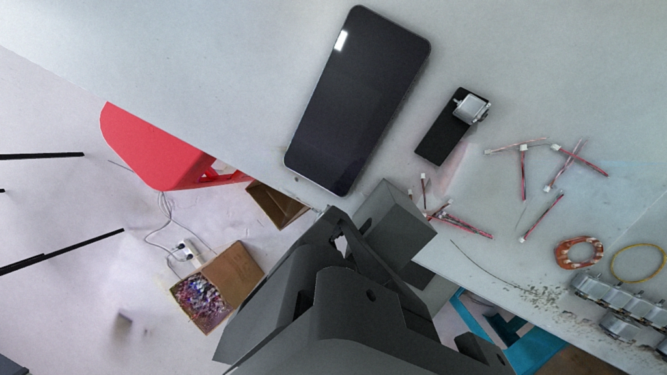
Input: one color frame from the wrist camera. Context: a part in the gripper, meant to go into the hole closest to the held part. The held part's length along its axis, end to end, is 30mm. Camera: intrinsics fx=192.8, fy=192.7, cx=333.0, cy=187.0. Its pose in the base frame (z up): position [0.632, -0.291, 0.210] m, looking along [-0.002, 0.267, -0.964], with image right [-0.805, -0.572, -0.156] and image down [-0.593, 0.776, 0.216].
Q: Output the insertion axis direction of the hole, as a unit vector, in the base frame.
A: [-1.00, 0.00, 0.00]
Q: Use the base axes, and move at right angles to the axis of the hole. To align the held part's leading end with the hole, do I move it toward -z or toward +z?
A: -z
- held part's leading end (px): (344, 232)
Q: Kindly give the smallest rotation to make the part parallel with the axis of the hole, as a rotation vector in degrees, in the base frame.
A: [0, 6, 2]
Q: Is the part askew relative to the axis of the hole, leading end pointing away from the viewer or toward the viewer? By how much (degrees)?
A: 7° away
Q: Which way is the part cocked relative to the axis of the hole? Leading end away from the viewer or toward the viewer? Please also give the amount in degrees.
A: 7° away
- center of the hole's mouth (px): (362, 229)
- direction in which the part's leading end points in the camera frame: [0.79, 0.60, 0.12]
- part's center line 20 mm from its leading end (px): (323, 216)
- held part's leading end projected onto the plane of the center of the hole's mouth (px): (355, 240)
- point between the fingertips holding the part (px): (330, 219)
